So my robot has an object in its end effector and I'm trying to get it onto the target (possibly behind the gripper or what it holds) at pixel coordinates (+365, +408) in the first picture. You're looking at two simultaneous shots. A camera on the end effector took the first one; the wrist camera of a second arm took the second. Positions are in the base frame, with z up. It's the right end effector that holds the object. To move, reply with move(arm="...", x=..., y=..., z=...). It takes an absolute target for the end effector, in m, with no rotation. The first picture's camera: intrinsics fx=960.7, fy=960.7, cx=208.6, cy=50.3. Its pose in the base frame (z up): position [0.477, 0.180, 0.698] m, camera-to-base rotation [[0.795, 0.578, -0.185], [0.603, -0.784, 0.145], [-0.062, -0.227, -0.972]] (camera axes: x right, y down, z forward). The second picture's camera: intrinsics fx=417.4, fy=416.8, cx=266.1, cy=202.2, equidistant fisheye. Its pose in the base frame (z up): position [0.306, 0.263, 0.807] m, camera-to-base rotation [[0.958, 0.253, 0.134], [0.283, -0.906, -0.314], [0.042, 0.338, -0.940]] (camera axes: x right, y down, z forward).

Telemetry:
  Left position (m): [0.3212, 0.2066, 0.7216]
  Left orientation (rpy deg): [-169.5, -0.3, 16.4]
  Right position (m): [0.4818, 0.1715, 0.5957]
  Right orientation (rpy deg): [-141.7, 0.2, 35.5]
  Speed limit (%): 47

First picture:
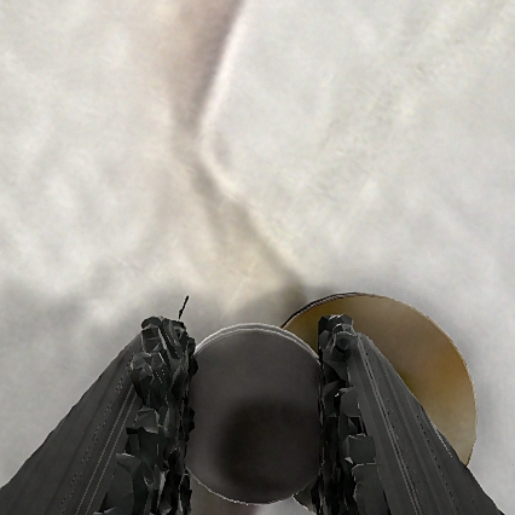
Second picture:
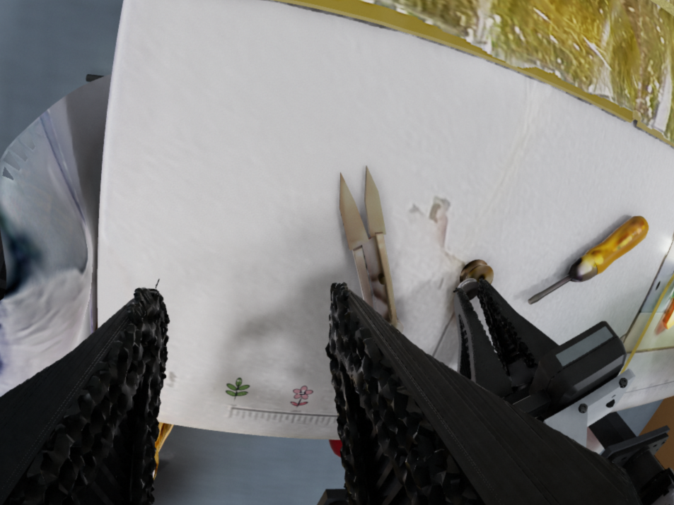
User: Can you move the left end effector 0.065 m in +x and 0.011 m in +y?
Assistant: move(arm="left", x=0.3862, y=0.2176, z=0.7216)
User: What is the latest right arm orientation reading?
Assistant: [-141.7, 0.2, 35.5]
